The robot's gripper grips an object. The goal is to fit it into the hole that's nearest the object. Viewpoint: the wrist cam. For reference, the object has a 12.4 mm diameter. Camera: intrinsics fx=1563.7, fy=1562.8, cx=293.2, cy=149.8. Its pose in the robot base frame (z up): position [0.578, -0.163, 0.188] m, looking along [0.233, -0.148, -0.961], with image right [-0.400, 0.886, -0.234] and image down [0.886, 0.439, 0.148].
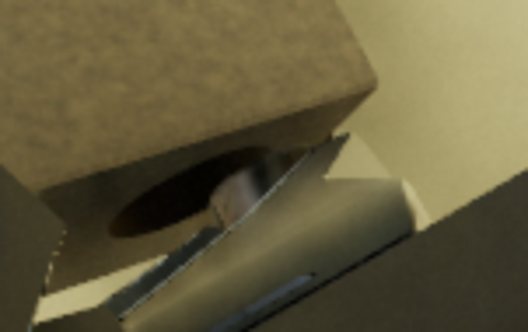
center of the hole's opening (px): [191, 193]
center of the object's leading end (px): [264, 174]
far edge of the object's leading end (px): [271, 189]
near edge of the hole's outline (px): [178, 172]
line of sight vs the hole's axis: 76 deg
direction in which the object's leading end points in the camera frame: [-0.44, -0.85, 0.27]
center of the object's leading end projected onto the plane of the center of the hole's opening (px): [260, 166]
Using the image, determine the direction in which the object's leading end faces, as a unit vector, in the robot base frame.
[-0.52, -0.81, -0.28]
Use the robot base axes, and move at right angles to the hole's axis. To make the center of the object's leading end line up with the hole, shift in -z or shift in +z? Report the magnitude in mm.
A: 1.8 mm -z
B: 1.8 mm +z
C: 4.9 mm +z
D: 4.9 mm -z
C
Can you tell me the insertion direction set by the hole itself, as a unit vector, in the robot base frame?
[-0.52, -0.81, -0.25]
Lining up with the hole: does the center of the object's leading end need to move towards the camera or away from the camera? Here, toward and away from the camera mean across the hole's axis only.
towards
